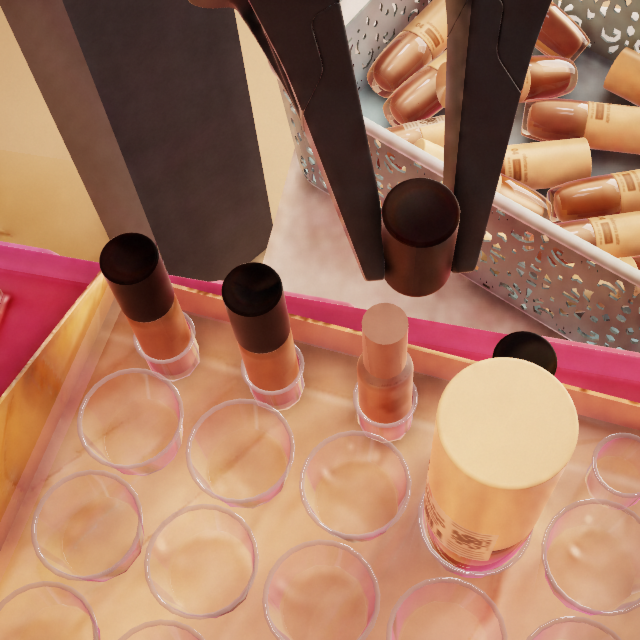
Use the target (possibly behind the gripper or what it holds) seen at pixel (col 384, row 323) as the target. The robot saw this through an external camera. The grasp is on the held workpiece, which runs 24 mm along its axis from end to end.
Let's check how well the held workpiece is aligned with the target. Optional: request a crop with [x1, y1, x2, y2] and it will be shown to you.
[290, 160, 530, 400]
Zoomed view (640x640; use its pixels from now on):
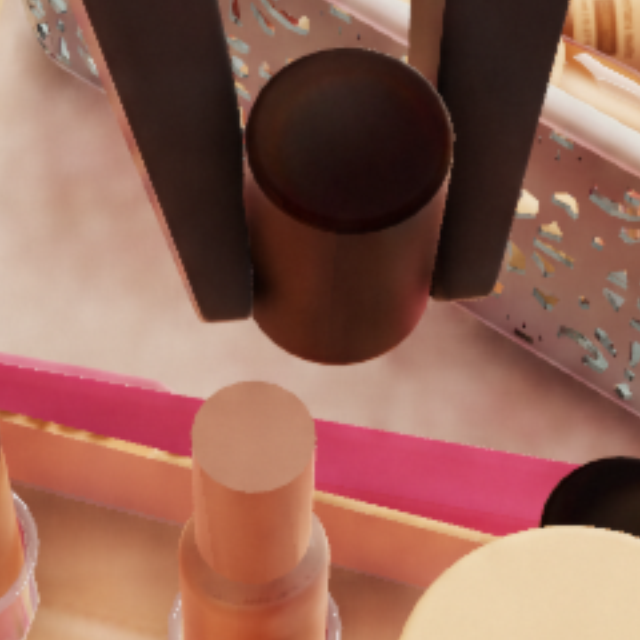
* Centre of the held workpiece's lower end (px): (335, 282)
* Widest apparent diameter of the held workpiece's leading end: 188 px
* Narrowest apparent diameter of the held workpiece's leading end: 169 px
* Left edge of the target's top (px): (190, 433)
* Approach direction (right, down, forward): [0.05, 0.44, 0.90]
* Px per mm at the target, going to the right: 11.4
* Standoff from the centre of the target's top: 28.8 mm
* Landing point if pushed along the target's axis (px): (324, 443)
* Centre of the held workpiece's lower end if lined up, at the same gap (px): (254, 274)
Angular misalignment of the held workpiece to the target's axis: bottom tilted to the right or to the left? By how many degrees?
Left, 1 degree
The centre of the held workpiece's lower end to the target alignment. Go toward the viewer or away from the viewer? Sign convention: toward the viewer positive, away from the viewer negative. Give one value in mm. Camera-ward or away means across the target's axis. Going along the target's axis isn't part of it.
-0.4
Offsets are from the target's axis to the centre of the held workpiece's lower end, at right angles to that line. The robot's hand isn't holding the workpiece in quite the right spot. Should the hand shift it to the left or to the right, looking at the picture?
It should shift it to the left.
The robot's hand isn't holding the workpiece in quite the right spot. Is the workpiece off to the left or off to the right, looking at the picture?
It's off to the right.
